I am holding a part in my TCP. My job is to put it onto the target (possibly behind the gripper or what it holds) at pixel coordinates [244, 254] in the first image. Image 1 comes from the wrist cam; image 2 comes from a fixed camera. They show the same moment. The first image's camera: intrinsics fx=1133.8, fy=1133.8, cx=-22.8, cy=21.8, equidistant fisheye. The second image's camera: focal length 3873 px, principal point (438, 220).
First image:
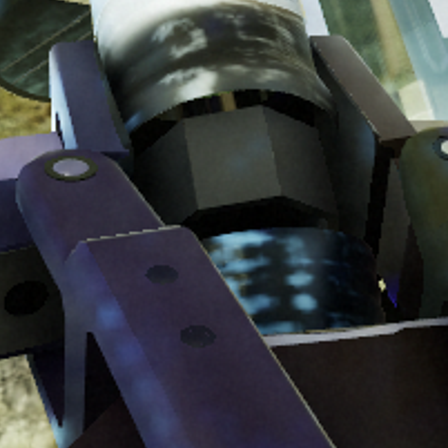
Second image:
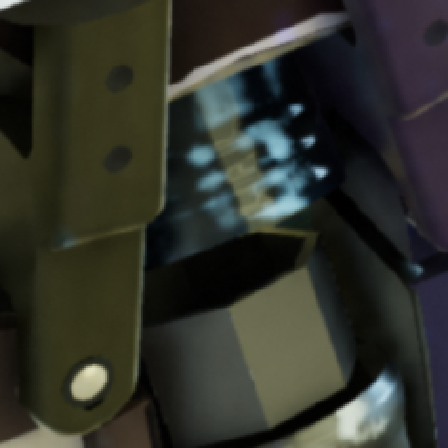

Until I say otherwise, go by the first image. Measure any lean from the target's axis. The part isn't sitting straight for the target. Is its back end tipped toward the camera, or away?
Away

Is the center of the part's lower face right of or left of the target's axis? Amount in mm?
Left, 0.1 mm

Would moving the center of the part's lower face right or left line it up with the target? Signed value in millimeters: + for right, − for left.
0.1

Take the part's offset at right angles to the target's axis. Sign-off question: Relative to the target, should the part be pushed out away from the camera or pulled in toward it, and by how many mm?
Out away from the camera, 3.4 mm

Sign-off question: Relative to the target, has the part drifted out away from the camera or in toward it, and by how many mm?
In toward the camera, 3.4 mm

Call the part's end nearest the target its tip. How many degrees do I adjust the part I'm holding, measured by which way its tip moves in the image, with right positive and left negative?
-2.9°

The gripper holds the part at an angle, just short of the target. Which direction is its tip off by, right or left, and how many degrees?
Right, 2.9 degrees
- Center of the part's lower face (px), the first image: (247, 277)
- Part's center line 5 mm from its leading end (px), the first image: (252, 315)
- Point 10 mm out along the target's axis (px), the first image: (256, 321)
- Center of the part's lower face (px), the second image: (204, 232)
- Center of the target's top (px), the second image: (200, 277)
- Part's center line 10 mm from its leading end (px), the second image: (169, 144)
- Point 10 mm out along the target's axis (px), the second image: (170, 191)
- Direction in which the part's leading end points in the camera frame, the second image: [0.36, 0.93, 0.12]
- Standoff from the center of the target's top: 5.3 mm
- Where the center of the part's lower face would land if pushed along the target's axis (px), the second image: (220, 278)
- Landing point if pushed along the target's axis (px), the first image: (241, 241)
